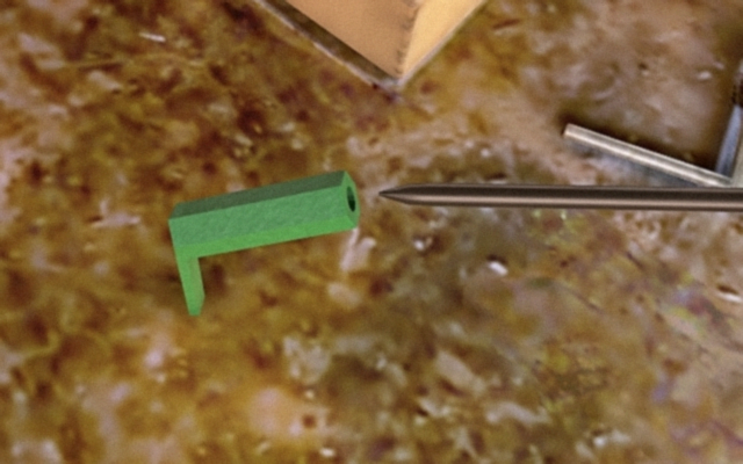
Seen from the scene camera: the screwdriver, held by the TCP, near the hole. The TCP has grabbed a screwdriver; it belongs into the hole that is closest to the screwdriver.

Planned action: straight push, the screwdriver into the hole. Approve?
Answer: No. Swing the screwdriver's back end 12 deg toward the top of the picture and 8 deg toward the viewer, pivoting on its leading end. Then slide it straight in.
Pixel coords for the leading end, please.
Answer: [379, 193]
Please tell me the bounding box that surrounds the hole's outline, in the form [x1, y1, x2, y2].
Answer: [346, 186, 355, 211]
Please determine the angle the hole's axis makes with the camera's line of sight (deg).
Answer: 74 deg
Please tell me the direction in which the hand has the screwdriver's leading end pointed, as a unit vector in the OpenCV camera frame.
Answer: [-0.99, -0.02, 0.12]
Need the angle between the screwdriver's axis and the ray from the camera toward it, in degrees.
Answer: 83 deg
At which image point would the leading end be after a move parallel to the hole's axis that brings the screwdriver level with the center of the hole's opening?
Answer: [351, 199]
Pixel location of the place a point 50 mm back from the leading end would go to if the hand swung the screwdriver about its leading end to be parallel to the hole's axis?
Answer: [587, 153]
